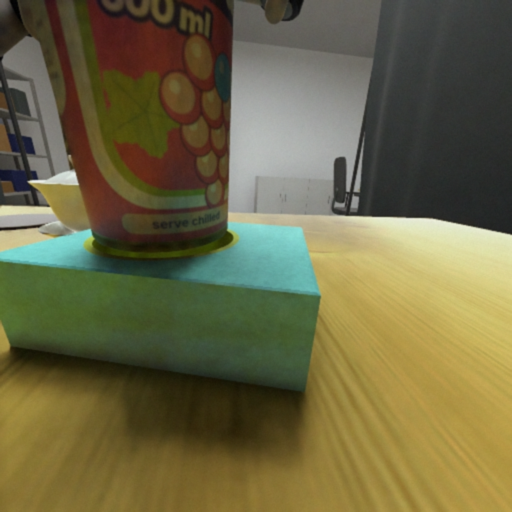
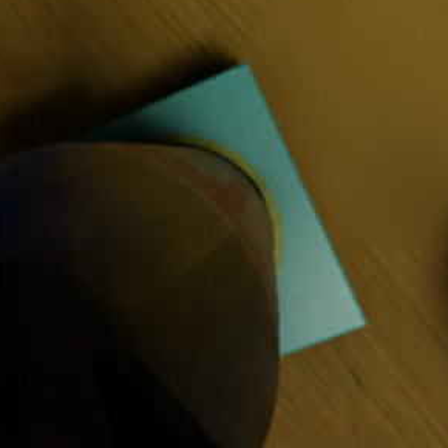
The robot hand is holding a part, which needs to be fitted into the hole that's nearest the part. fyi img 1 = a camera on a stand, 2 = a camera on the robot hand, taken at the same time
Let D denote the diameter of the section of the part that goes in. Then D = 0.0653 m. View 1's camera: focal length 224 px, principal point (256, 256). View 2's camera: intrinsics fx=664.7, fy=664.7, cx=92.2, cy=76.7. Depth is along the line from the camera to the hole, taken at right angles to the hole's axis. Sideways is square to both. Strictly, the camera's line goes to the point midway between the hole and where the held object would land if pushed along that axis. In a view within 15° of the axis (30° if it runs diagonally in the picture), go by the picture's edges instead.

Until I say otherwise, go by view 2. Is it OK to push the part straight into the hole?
No. Tilt the part's tail end 5 degrees right and 5 degrees down in the image, pivoting on its leading end. Then slide it straight in.
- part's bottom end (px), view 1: (166, 227)
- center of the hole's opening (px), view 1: (169, 236)
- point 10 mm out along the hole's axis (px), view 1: (168, 217)
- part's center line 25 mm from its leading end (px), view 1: (161, 178)
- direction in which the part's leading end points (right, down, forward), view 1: [-0.07, 0.89, 0.44]
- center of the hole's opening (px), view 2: (177, 237)
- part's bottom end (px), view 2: (179, 237)
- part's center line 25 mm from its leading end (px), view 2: (169, 247)
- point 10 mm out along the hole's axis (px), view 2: (176, 243)
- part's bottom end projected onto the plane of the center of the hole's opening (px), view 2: (179, 234)
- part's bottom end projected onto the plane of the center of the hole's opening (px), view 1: (167, 236)
